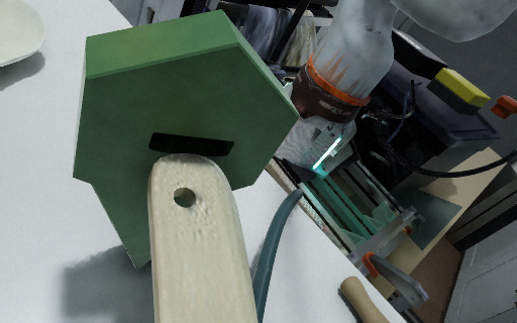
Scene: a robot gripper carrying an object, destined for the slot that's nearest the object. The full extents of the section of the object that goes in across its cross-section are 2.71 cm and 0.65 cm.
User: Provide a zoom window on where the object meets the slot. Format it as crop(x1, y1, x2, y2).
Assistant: crop(90, 73, 340, 323)
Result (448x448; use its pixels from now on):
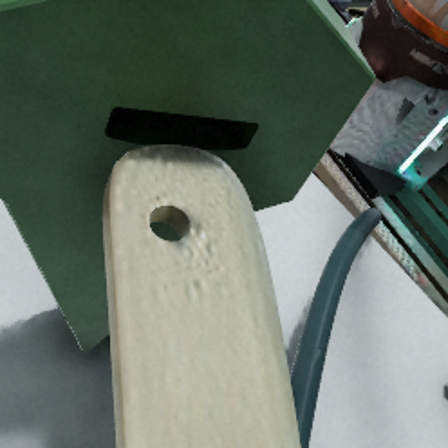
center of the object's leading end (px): [173, 151]
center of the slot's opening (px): [184, 132]
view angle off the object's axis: 54°
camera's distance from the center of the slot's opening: 11.4 cm
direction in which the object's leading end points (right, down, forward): [-0.23, -0.81, 0.55]
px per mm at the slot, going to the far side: 3.5
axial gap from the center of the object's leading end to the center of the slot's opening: 2.0 mm
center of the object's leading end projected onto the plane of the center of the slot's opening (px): [171, 144]
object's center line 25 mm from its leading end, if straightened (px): [198, 259]

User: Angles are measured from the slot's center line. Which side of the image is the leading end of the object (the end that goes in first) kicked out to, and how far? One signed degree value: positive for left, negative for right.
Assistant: -4°

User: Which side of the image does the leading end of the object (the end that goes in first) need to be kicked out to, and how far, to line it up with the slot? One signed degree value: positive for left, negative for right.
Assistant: 4°

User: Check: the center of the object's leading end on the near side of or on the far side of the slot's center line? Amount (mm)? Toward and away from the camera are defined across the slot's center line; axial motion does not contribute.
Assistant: 2.7 mm to the far side

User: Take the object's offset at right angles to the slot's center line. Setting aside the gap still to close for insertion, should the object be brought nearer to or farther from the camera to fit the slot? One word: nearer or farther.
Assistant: nearer

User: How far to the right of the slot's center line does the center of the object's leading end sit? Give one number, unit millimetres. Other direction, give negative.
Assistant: -3.1

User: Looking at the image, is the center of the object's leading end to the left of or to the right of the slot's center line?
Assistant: left

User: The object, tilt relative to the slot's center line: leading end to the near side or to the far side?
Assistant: near side

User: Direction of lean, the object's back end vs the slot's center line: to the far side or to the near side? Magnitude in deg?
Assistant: 4° to the far side
